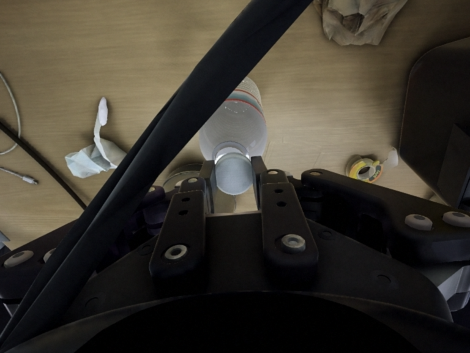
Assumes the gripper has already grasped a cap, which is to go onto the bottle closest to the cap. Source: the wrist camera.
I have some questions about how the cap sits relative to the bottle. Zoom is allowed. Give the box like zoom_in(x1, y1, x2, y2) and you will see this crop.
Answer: zoom_in(170, 120, 270, 220)
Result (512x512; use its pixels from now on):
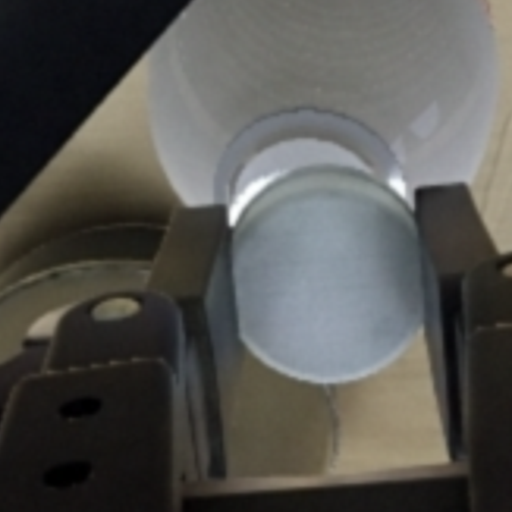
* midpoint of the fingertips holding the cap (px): [327, 273]
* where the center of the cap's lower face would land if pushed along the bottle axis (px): [328, 242]
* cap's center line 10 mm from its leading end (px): [327, 286]
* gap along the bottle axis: 5 mm
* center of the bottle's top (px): [304, 237]
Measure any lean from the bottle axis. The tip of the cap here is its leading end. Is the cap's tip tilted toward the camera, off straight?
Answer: No.
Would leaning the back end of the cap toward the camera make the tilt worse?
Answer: Yes
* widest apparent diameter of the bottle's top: 155 px
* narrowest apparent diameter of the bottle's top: 130 px
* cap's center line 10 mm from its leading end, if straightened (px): [323, 304]
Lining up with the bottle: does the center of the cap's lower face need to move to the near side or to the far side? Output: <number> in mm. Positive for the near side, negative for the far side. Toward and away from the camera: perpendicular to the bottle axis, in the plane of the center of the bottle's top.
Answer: 0
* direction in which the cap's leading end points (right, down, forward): [-0.02, -0.34, 0.94]
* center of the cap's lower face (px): [327, 262]
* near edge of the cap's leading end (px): [336, 164]
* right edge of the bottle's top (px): [382, 245]
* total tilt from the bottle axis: 15 degrees
